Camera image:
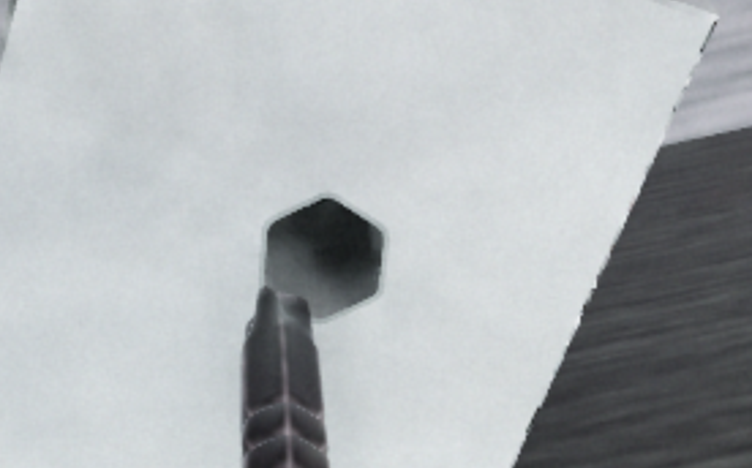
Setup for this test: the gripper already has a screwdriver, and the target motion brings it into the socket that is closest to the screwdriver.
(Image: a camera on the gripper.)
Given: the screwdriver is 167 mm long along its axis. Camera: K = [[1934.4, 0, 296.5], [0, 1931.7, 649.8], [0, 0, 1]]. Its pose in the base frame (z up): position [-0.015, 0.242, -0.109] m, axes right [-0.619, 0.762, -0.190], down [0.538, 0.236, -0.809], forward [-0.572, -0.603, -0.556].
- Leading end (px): (275, 296)
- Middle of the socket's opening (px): (323, 259)
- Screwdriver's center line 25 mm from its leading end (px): (283, 431)
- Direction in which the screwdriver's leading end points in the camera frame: [-0.03, -0.52, 0.86]
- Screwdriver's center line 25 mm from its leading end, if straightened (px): (278, 450)
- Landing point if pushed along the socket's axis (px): (273, 190)
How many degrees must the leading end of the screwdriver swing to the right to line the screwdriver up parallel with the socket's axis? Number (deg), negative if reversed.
0.9
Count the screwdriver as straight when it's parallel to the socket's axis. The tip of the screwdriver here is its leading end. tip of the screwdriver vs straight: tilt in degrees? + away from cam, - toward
+3.1°
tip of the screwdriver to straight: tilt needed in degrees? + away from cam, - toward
-3.1°
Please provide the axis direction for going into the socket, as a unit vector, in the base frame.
[-0.77, -0.64, 0.00]
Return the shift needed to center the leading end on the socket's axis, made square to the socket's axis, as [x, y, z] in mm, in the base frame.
[-2.0, 2.4, -7.2]
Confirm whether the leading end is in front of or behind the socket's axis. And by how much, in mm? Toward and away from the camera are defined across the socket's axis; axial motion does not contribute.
In front, 6.7 mm
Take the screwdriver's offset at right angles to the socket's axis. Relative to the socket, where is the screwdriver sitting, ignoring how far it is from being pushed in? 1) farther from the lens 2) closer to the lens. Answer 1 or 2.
2
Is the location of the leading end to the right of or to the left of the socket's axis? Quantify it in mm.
Left, 4.1 mm
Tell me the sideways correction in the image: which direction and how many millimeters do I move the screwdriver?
Right, 4.1 mm
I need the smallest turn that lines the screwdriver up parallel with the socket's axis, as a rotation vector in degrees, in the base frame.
[-2, 2, -1]
